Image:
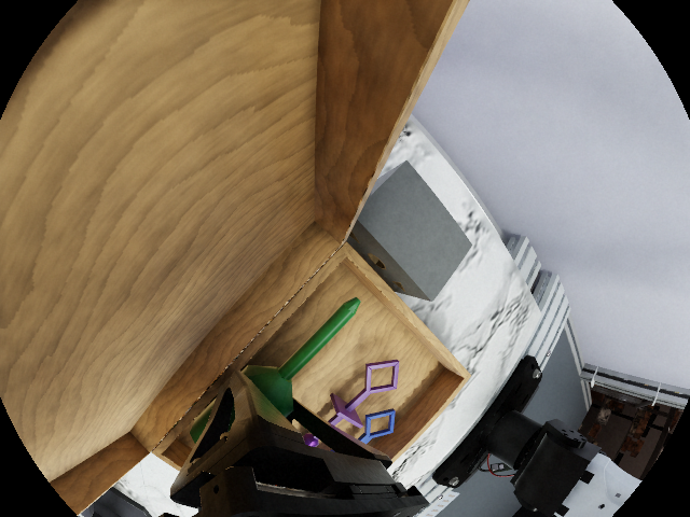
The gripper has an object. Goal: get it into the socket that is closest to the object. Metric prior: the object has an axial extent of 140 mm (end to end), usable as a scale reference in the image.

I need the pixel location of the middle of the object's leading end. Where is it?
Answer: (358, 298)
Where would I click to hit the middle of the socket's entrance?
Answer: (376, 261)
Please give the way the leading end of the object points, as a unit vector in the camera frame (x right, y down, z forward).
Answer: [0.69, -0.72, 0.11]
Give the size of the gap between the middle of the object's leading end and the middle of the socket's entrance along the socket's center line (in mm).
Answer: 22.5 mm
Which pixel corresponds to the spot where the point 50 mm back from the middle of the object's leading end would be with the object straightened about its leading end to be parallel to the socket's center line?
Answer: (298, 364)
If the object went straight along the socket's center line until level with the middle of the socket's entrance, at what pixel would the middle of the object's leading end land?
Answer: (384, 269)
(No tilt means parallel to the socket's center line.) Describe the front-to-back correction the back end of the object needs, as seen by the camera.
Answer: Leaning toward the camera
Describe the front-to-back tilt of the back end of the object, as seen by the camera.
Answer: Leaning away from the camera
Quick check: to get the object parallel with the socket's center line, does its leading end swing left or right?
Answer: left
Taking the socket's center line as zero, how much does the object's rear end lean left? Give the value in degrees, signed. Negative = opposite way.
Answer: 2
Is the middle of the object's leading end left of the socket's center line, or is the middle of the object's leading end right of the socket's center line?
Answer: right
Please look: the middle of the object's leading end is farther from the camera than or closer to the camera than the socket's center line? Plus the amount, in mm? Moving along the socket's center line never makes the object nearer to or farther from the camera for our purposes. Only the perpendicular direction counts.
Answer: Can't tell exactly from this view: probably between 3.0 mm closer and 7.0 mm farther. A closer look or another angle would help.
